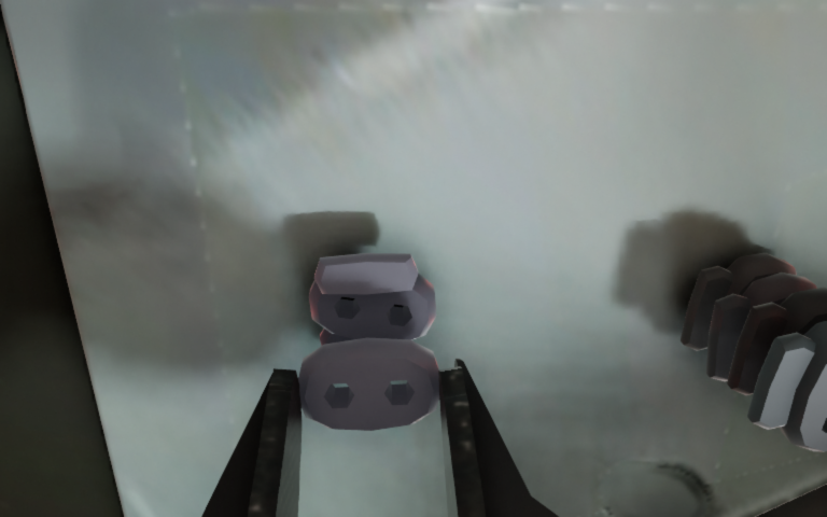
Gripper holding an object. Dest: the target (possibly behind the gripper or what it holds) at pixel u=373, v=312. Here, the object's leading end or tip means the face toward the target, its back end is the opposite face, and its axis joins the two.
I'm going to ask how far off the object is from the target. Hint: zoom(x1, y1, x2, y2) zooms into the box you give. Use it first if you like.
zoom(280, 230, 510, 460)
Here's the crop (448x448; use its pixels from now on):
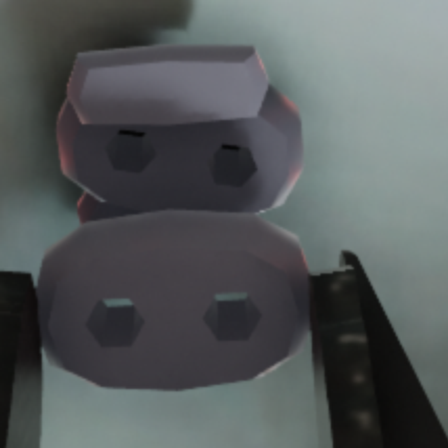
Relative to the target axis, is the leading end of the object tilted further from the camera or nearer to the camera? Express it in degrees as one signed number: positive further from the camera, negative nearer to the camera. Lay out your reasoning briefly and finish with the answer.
Leading end at (175, 280)
10 mm back along its center line: (173, 337)
If it were straight, that would be at (174, 354)
The difference has a component of 16.3 px nearer to the camera
At about 11.15 px/mm, that's 16.3 / 11.15 = 1.5 mm
Its back end leans asin(1.5 / 10) = 9° that way, so its leading end points further from the camera
Answer: 9
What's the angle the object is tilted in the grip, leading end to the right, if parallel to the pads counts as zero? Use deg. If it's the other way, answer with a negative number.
0
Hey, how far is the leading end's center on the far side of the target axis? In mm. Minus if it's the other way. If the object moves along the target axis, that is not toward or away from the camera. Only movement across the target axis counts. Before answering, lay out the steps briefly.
Leading end at (175, 280), target at (181, 159)
Gap along the axis ≈ 10.9 mm
Pushed straight on, it lands at (175, 212)
Its miss has a component of 53.2 px further from the camera
Scale that way ≈ 9.98 px/mm
Offset = 53.2 / 9.98 = 5.3 mm
Answer: 5.3
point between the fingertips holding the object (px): (174, 270)
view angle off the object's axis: 25°
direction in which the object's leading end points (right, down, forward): [-0.04, -0.26, 0.96]
